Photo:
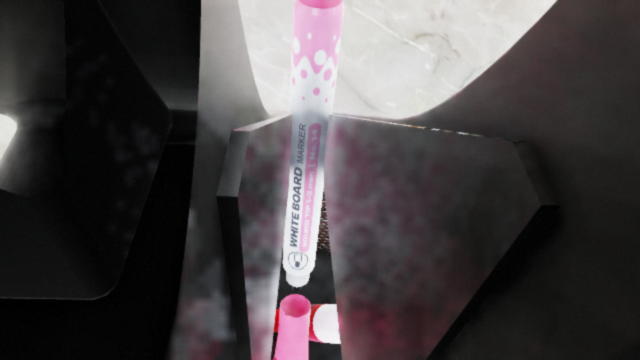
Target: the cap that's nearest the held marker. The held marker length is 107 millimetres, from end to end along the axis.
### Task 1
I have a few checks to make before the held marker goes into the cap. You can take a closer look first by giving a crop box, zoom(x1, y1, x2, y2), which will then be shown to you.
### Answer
zoom(230, 210, 370, 350)
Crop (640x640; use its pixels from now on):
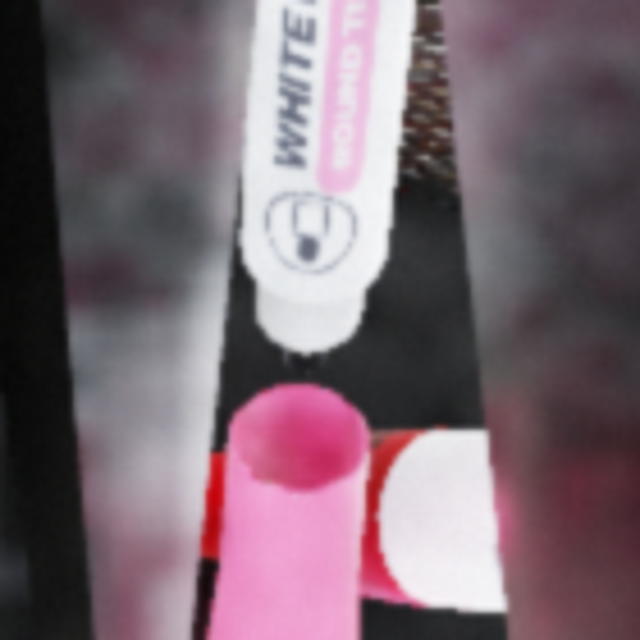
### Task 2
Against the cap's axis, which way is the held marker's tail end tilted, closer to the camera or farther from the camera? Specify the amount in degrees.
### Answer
9° closer
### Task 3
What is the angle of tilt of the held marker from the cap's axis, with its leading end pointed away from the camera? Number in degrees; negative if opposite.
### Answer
9
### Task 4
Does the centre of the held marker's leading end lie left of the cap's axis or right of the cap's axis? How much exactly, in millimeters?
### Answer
0.1 mm left
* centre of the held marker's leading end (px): (303, 372)
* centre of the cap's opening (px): (299, 437)
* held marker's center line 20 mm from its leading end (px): (317, 200)
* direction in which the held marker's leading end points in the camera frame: [-0.08, 0.73, 0.68]
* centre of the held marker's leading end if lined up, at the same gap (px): (304, 372)
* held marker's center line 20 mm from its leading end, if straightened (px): (319, 165)
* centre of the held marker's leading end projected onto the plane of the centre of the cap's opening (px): (298, 436)
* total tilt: 9°
